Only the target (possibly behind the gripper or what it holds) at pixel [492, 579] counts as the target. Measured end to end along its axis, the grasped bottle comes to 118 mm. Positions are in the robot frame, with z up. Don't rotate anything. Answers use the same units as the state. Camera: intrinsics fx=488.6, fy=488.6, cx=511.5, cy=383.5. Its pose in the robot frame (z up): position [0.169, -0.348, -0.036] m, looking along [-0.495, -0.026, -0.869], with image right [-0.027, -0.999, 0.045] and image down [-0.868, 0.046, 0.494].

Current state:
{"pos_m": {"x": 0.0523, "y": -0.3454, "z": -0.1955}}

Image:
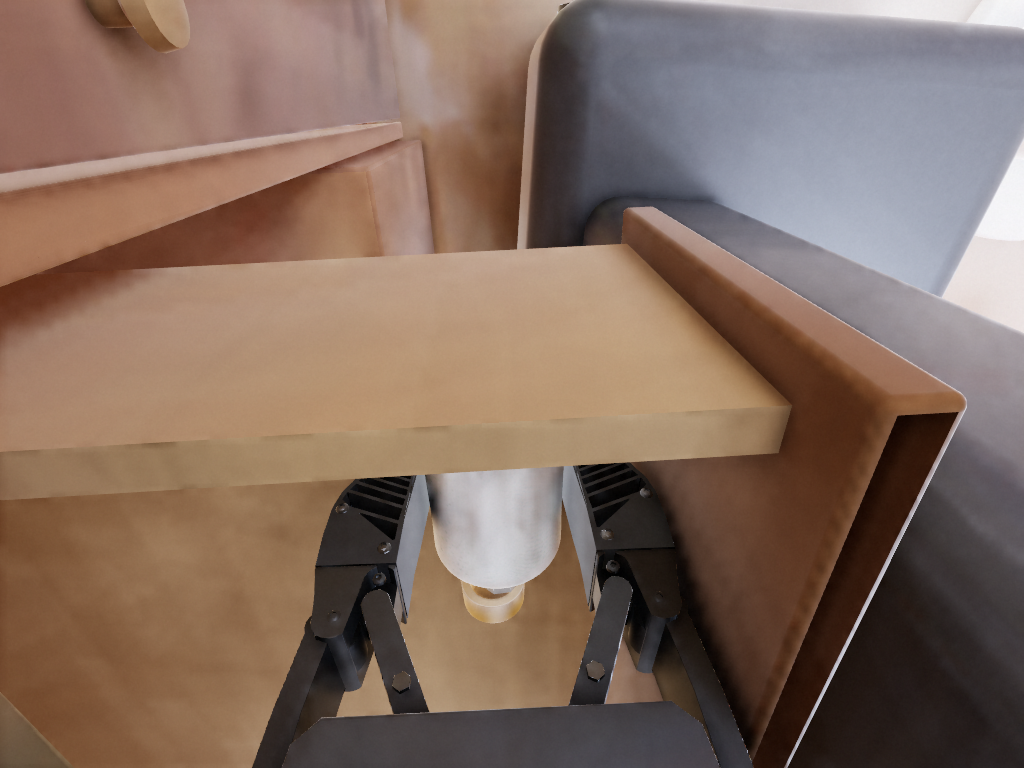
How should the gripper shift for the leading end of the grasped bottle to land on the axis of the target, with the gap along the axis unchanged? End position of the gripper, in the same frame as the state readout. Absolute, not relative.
{"x": 0.0523, "y": -0.3422, "z": -0.1952}
